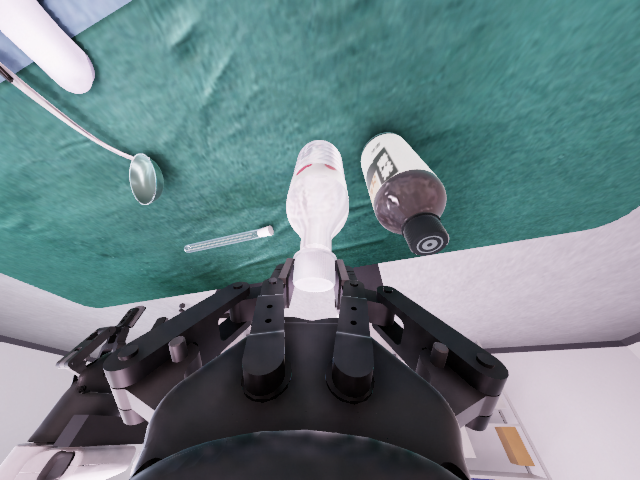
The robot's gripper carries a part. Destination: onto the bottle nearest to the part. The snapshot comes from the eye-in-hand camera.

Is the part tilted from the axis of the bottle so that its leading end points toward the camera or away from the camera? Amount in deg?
Toward, 10°
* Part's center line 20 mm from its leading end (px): (314, 282)
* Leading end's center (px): (315, 259)
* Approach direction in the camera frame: [0.02, -0.71, 0.71]
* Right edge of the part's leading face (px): (336, 260)
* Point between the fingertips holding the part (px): (314, 273)
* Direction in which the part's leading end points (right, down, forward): [0.02, -0.82, 0.57]
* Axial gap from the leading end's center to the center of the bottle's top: 5.3 mm
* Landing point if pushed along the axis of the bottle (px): (315, 254)
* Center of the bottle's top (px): (315, 254)
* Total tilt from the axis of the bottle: 10°
